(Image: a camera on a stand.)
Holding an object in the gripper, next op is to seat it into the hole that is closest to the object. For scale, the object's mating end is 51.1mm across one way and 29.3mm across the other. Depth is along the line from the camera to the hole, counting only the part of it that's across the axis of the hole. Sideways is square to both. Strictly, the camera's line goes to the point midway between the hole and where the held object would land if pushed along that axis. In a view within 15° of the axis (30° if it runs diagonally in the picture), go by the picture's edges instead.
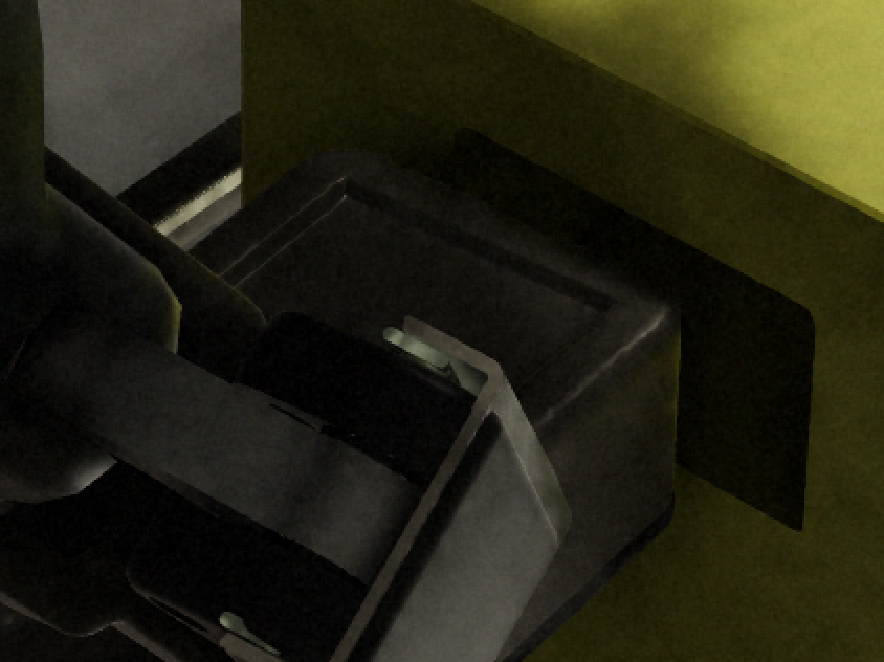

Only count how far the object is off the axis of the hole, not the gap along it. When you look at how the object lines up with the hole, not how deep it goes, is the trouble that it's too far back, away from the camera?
Yes
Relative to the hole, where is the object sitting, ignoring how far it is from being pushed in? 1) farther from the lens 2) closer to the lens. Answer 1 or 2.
1
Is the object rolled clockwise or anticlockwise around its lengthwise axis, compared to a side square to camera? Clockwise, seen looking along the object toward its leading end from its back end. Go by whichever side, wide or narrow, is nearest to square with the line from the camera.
anticlockwise
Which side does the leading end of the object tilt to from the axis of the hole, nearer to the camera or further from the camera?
further
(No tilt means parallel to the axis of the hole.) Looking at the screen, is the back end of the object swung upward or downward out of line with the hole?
downward
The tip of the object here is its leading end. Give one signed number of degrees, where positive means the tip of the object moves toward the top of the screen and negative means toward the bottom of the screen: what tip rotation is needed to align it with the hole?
-5
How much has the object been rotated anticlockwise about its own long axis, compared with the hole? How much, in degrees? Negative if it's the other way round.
0
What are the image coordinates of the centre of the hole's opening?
[623, 323]
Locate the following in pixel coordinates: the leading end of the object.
[513, 308]
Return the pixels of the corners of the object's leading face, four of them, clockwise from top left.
[351, 131], [685, 281], [678, 487], [353, 335]
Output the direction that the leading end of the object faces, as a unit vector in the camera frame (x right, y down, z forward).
[0.59, -0.48, 0.65]
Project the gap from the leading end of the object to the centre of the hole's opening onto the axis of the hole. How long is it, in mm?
3.8 mm
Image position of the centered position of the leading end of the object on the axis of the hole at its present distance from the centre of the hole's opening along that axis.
[600, 339]
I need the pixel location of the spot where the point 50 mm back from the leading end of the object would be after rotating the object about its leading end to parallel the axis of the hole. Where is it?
[200, 523]
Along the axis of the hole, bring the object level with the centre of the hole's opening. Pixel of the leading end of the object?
[536, 293]
